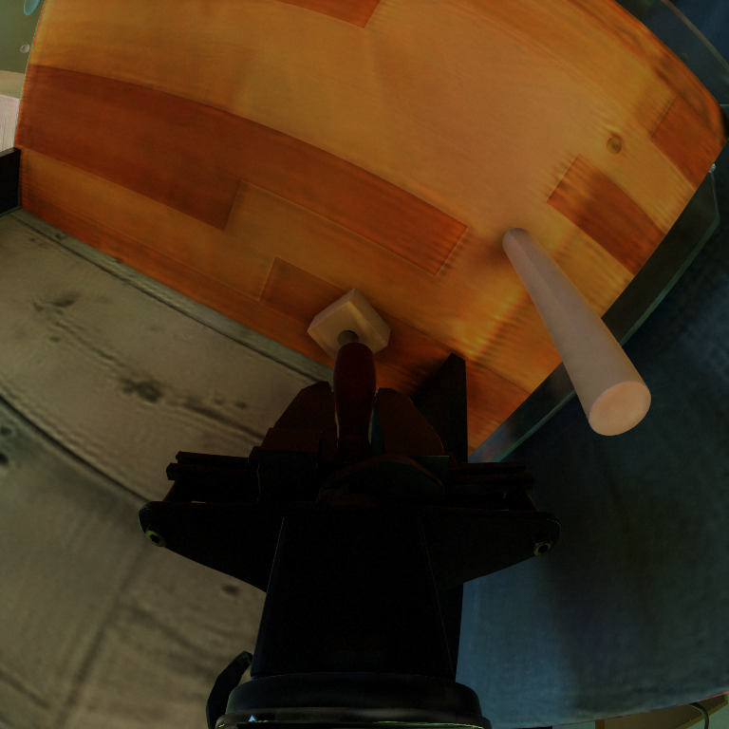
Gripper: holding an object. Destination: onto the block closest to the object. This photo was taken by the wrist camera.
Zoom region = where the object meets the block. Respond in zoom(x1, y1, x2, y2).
zoom(260, 240, 520, 500)
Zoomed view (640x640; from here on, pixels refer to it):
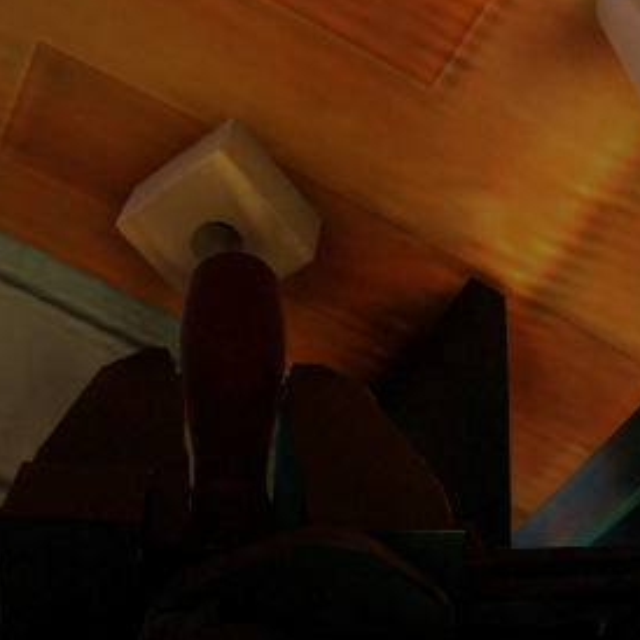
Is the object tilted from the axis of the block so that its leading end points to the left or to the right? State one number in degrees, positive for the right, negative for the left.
-9
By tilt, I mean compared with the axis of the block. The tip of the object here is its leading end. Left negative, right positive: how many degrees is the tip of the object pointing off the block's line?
-9°
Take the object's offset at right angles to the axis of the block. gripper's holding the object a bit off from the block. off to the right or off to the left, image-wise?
to the right
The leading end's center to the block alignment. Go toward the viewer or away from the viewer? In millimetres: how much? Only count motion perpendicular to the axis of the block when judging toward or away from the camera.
away, 2.3 mm
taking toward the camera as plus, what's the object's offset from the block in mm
+2.3 mm
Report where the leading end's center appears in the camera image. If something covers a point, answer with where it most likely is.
x=233, y=289
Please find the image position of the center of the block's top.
x=212, y=242
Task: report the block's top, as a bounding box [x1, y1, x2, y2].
[112, 148, 316, 325]
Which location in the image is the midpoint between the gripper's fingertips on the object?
x=230, y=436
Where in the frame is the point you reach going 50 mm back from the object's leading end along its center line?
x=229, y=489
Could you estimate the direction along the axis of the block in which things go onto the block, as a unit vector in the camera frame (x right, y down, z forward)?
[0.16, -0.57, 0.81]
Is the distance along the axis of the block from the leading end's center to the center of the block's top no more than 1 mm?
no
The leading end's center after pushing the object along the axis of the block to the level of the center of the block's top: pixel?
x=247, y=244
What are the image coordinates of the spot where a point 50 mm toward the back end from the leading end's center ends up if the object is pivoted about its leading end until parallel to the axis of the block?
x=172, y=483
